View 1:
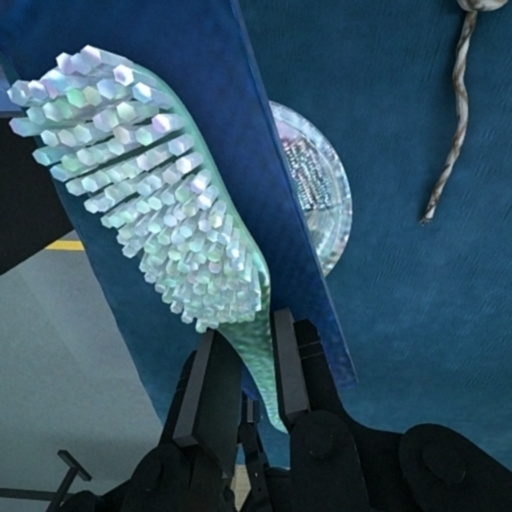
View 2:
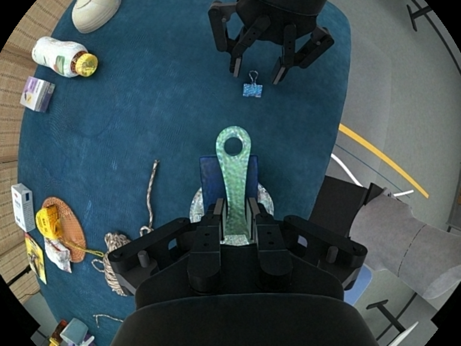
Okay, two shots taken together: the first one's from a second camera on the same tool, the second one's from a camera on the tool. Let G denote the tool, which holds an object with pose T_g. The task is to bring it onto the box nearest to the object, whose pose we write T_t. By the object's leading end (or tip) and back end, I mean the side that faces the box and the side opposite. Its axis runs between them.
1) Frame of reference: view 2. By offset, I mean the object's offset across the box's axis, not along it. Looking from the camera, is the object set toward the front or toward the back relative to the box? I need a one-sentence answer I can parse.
It is set toward the front.
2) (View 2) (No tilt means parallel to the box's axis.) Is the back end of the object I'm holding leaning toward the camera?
Yes.
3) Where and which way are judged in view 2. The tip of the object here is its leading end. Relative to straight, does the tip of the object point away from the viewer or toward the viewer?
away
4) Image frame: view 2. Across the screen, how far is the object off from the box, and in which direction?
6.9 mm to the right
